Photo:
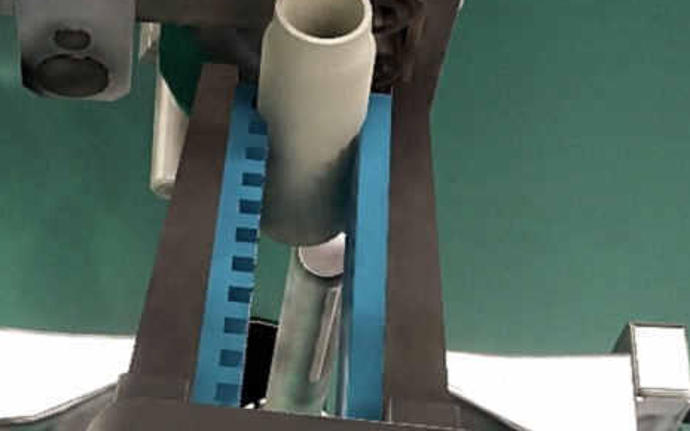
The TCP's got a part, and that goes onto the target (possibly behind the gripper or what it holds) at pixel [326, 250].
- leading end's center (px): (299, 209)
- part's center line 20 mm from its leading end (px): (314, 83)
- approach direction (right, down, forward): [-0.10, 0.52, 0.85]
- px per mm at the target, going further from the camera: 8.1
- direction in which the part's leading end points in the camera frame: [-0.08, 0.65, 0.75]
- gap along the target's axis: 6 mm
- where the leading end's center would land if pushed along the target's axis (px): (295, 234)
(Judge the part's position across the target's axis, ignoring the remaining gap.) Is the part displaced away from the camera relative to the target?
Yes
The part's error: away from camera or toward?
Away from the camera.
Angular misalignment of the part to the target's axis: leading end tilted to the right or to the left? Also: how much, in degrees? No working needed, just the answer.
2° right
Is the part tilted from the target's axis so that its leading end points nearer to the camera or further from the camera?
nearer
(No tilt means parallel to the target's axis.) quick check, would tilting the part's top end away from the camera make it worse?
yes
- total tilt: 9°
